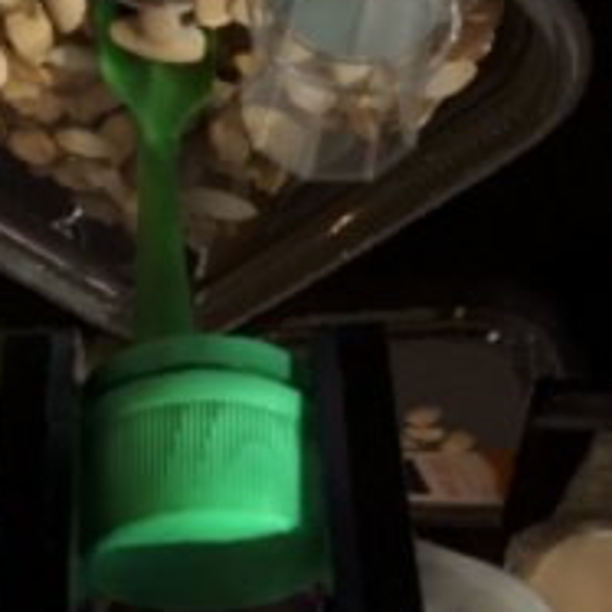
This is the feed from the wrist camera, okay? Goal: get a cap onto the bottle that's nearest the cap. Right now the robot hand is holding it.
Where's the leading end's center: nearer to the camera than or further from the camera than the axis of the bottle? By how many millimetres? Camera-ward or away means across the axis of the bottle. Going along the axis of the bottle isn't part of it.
4 mm further

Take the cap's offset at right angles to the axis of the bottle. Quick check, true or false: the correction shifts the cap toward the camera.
True

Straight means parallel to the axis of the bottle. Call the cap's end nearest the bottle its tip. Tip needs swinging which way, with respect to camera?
Toward the camera.

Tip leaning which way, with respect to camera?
Away from the camera.

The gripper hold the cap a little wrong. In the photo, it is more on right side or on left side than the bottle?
Left side

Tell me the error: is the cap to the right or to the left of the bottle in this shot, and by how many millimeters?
To the left, 6 millimeters

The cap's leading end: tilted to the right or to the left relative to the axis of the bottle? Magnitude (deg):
15° left

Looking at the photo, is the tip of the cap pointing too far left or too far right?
It's pointing too far left.

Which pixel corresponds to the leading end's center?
[198, 399]

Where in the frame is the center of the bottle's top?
[326, 123]

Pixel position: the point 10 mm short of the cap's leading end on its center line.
[201, 486]

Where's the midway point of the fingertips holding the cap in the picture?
[198, 368]

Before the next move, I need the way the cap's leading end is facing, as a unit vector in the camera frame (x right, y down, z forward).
[-0.03, -0.87, 0.49]

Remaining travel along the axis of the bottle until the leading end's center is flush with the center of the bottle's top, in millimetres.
37 mm

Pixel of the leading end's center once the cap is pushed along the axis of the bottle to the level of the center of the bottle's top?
[268, 137]
